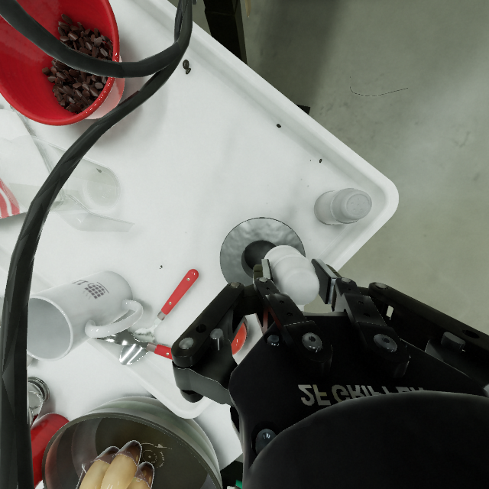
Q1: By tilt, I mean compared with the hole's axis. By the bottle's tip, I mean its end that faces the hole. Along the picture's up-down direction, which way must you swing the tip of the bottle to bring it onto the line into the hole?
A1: Upward

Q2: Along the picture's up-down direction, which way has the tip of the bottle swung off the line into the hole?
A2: Downward

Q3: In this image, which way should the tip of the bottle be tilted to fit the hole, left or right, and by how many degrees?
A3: Right, 4.6 degrees

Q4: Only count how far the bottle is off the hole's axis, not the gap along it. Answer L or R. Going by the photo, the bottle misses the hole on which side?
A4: R

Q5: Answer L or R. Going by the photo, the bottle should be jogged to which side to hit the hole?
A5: L

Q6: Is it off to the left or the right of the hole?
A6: right
